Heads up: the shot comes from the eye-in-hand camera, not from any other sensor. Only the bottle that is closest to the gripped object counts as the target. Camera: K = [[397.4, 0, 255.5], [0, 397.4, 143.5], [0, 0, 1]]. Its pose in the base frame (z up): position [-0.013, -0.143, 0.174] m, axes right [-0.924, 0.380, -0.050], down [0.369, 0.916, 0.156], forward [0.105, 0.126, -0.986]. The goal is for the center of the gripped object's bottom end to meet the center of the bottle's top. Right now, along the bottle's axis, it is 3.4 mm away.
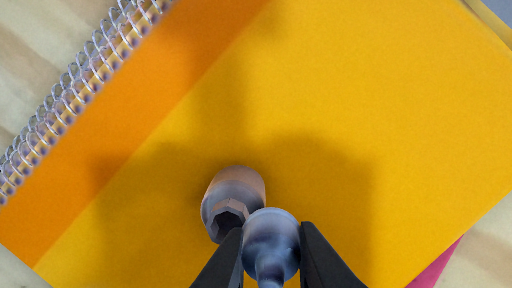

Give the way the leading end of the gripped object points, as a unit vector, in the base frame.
[-0.08, -0.19, -0.98]
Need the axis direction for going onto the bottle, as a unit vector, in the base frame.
[0.00, 0.00, -1.00]
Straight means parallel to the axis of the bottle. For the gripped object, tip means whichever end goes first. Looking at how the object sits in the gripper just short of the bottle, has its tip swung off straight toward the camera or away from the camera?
Its tip has swung 12° toward the camera.
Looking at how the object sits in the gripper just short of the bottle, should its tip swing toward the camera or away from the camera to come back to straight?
Its tip should swing 12° away from the camera.
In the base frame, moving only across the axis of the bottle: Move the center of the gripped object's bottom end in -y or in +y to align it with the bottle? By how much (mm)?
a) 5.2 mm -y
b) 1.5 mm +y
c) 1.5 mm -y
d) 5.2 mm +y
a
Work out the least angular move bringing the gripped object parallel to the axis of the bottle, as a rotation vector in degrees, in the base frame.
[11, -4, 0]
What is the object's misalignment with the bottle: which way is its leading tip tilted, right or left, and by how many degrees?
Left, 2 degrees
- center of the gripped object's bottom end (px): (272, 232)
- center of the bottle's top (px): (227, 226)
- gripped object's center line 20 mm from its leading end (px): (271, 280)
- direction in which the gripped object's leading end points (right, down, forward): [0.05, -0.35, 0.93]
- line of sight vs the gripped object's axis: 33°
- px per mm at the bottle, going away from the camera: 3.2
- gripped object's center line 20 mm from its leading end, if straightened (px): (271, 265)
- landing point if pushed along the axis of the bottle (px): (272, 228)
